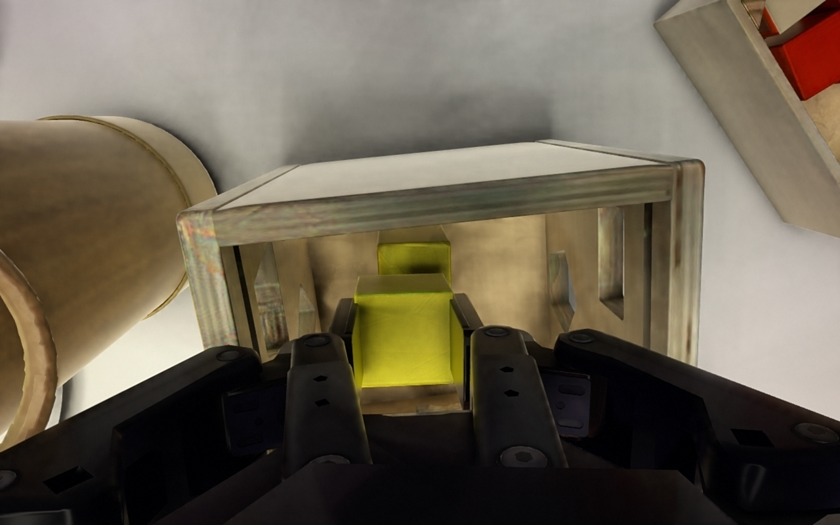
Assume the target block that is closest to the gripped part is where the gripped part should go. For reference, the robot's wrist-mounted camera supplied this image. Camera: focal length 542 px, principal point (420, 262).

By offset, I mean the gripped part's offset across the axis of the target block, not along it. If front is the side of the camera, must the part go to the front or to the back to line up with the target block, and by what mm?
To the front, 4.2 mm.

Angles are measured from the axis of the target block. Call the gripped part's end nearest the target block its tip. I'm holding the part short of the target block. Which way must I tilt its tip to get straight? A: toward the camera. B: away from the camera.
A

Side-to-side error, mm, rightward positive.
-6.2 mm
